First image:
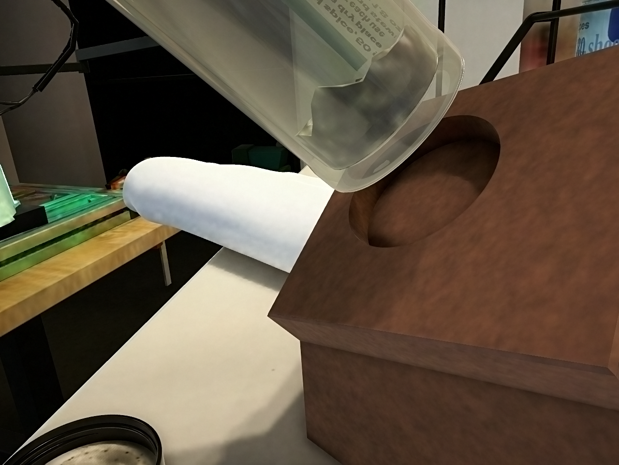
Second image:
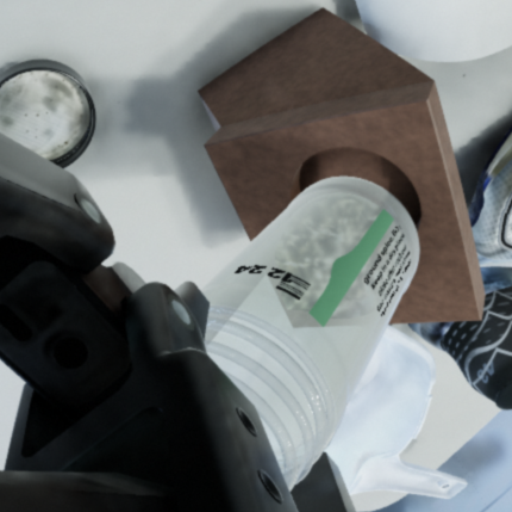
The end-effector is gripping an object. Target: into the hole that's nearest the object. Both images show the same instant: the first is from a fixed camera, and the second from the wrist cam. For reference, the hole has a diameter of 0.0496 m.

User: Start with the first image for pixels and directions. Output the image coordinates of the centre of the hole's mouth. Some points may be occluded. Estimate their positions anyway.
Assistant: (417, 178)
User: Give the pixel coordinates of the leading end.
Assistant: (394, 124)
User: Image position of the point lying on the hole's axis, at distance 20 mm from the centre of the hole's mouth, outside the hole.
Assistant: (379, 130)
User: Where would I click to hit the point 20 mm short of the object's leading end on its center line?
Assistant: (341, 75)
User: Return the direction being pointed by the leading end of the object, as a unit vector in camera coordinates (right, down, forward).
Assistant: [0.75, 0.56, 0.35]
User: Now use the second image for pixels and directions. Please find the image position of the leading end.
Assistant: (352, 240)
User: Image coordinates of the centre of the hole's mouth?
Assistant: (354, 207)
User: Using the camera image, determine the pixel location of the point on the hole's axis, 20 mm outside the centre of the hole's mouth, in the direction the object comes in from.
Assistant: (339, 238)
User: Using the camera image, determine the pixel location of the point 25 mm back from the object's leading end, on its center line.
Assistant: (327, 275)
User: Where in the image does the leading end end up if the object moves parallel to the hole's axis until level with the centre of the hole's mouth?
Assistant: (364, 211)
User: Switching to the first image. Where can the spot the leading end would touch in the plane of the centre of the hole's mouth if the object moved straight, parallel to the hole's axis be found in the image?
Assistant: (428, 168)
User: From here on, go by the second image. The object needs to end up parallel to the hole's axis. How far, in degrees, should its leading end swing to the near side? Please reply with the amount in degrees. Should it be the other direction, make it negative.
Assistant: 9
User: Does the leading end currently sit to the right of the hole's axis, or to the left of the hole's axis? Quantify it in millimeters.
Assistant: 4.3 mm right
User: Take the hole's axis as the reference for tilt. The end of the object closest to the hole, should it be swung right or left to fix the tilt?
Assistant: It should be swung left.
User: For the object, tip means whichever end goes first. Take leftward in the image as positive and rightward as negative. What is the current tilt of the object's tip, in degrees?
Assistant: -7°
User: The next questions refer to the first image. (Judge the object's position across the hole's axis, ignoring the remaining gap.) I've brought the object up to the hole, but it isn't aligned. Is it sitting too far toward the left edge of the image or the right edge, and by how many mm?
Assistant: The right edge, 4.2 mm
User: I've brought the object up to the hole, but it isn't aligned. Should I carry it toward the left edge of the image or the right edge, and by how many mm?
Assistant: The left edge, 4.2 mm
